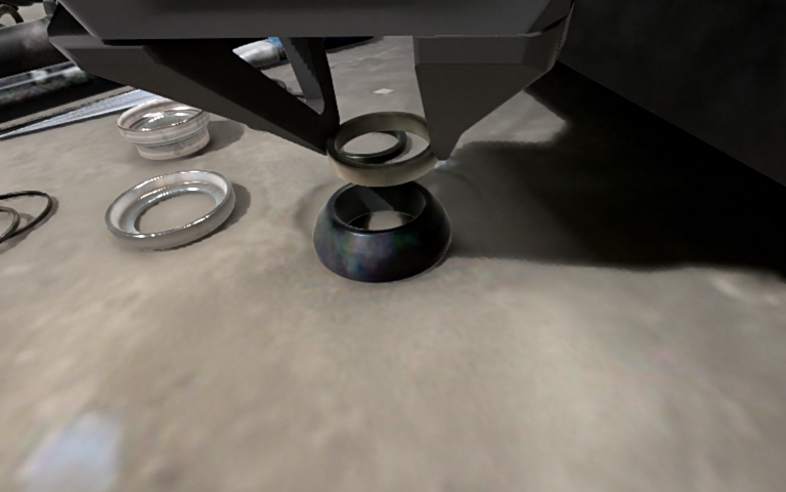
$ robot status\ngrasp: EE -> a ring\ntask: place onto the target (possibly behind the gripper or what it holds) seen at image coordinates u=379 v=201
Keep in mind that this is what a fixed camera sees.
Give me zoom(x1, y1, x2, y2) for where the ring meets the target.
zoom(260, 40, 510, 290)
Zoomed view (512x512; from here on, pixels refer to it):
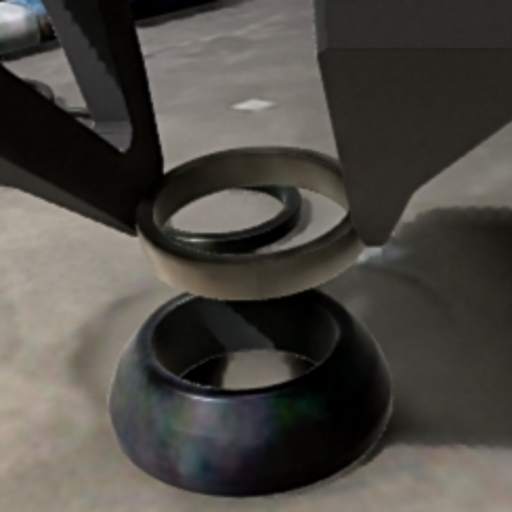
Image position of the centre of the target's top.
(244, 331)
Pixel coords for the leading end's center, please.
(255, 234)
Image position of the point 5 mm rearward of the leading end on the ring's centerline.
(252, 205)
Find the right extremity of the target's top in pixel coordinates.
(357, 321)
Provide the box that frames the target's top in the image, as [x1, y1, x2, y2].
[132, 273, 358, 400]
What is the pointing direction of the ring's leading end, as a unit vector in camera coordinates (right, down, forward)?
[0.08, 0.73, 0.68]
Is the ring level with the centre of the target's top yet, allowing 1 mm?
No
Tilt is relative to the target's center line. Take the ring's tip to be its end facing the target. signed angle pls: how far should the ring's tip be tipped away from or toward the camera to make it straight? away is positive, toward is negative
-3.8°
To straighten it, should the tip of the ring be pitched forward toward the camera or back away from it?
The tip should be pitched forward toward the camera.
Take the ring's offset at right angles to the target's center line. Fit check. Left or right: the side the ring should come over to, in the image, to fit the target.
Left
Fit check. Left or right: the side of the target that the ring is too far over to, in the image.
Right
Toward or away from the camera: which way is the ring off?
Away from the camera
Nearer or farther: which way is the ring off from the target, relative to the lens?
Farther
